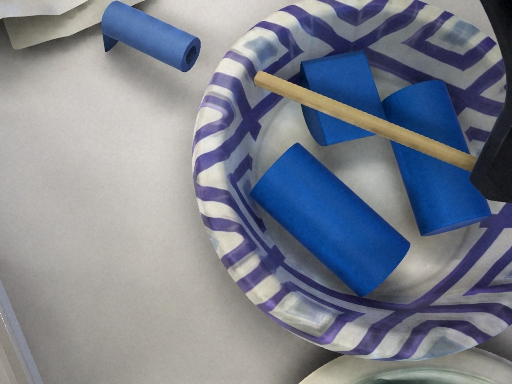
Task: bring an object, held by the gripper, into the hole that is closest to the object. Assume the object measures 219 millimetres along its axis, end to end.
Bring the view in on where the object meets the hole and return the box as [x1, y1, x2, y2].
[160, 10, 330, 180]
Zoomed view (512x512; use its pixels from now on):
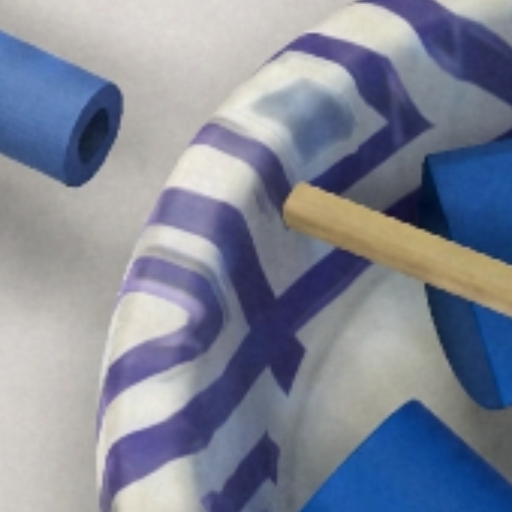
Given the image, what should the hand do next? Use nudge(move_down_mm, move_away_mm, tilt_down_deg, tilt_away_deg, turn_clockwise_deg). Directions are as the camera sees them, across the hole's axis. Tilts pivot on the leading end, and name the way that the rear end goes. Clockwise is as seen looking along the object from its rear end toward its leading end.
nudge(3.1, 6.8, 3, 6, 0)
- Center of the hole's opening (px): (93, 136)
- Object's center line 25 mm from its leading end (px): (468, 274)
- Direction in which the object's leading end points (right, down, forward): [-0.86, -0.41, 0.31]
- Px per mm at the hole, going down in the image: 7.6
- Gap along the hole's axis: 31 mm
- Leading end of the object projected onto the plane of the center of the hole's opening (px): (84, 105)
